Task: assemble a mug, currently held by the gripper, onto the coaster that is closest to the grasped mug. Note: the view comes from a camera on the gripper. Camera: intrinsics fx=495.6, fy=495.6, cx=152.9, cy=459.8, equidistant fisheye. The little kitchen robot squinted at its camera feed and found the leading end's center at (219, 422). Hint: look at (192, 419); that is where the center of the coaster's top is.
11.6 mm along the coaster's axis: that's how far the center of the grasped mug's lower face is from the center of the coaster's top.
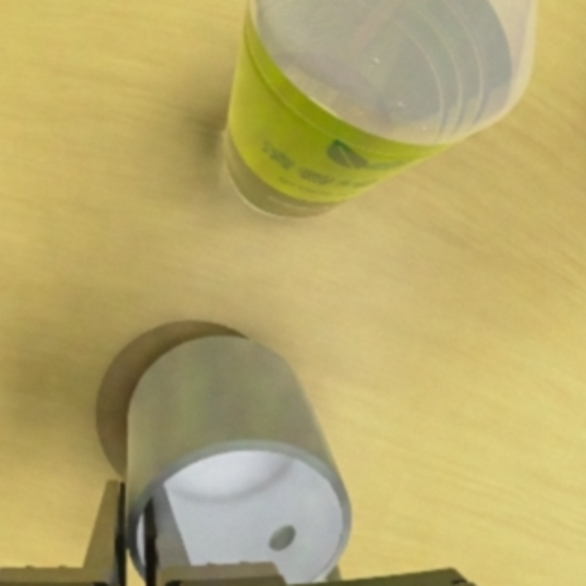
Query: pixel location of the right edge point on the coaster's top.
(290, 416)

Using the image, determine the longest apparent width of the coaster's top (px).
195 px

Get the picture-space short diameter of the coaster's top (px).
187 px

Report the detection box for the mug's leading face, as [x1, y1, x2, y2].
[129, 335, 307, 495]

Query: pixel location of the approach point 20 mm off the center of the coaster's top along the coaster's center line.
(191, 430)

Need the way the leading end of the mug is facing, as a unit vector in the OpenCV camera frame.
[0.03, -0.52, 0.85]

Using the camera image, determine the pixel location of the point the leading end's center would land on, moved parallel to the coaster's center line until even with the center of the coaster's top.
(218, 415)

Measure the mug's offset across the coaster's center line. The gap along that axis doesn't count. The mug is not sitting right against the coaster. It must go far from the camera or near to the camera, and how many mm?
Far from the camera, by 1 mm.

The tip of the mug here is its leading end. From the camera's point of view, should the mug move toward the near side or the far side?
Toward the far side.

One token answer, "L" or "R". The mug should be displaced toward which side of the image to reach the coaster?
L

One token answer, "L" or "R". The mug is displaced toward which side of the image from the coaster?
R

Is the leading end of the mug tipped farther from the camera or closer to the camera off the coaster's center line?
Closer

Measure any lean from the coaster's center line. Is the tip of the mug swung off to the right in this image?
No.
